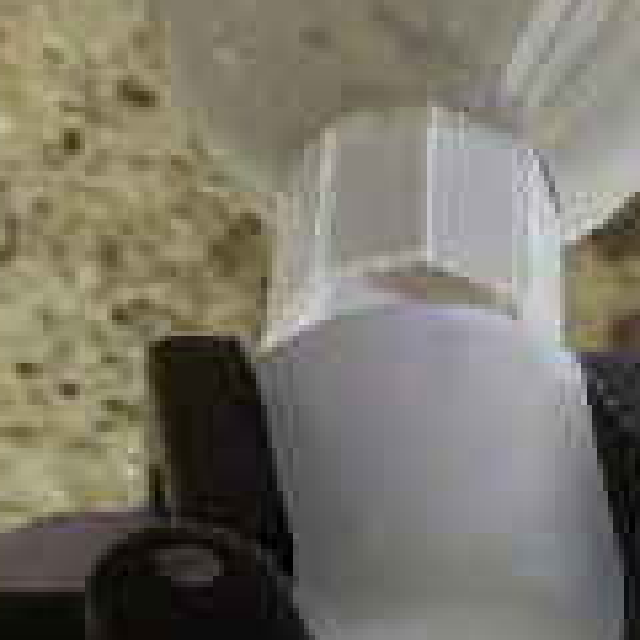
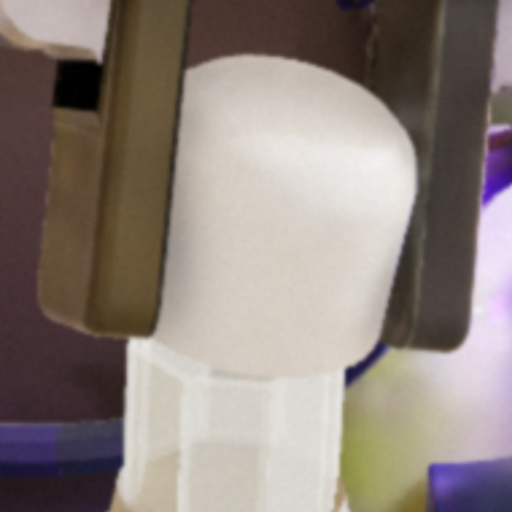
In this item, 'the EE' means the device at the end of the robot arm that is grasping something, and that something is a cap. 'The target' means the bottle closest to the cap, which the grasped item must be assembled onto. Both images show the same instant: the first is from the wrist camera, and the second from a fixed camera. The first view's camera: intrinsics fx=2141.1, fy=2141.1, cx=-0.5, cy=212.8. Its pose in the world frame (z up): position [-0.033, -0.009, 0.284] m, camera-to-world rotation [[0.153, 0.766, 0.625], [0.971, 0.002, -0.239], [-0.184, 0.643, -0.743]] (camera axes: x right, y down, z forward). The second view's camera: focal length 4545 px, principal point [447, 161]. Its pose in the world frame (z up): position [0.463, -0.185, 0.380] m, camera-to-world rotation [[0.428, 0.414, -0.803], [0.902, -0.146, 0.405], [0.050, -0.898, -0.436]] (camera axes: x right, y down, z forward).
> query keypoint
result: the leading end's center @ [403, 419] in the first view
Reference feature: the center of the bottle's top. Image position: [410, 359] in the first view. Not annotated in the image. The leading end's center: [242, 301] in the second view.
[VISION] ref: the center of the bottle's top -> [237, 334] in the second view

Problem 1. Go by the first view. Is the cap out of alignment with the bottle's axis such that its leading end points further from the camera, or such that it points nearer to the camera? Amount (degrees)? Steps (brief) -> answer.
If it were straight, the cap would be seen about 46° from end-on
It's seen about 53° from end-on
Its tail end leans 53 - 46 = 7° further from the camera, so its leading end points nearer to the camera
Final answer: Nearer, 7°
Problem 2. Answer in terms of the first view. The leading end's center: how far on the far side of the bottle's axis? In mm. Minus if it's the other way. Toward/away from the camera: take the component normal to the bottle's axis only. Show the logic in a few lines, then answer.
The first view: leading end at [403, 419], bottle at [410, 359]
The second view: leading end at [242, 301], bottle at [237, 334]
Let g be the gap along the axis, d the offset away from the first view's camera, and s the offset to the right in the first view
s ≈ -0.3 mm
In the first view it looks 4.7 mm out along the axis: 0.69 g + 0.72 d = 4.7
In the second view it looks 3.4 mm out along the axis: 0.88 g - 0.44 d + 0.16 s = 3.4
Solving: g = 4.9 mm, d = 1.9 mm
Final answer: 1.9
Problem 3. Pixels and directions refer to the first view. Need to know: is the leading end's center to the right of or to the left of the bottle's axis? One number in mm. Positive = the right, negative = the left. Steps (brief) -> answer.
Leading end at [403, 419], bottle at [410, 359]
Gap along the axis ≈ 4.8 mm
Pushed straight on, it lands at [405, 375]
Its miss has a component of 3.8 px to the left
Scale that way ≈ 12.82 px/mm
Offset = 3.8 / 12.82 = 0.3 mm
Final answer: -0.3
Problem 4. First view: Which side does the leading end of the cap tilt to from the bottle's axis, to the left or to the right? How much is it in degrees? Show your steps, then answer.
Leading end at [403, 419]
10 mm back along its center line: [418, 524]
If it were straight, that would be at [397, 514]
The difference has a component of 21.9 px to the right
At about 13.65 px/mm, that's 21.9 / 13.65 = 1.6 mm
Its tail end leans asin(1.6 / 10) = 9° that way, so its leading end points to the left
Final answer: Left, 9°
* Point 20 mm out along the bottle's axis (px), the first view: [399, 551]
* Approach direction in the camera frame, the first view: [0.18, -0.64, 0.74]
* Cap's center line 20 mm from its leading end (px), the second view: [286, 133]
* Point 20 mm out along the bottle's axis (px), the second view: [243, 159]
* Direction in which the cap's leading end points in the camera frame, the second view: [-0.24, 0.85, 0.47]
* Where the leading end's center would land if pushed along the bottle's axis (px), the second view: [241, 343]
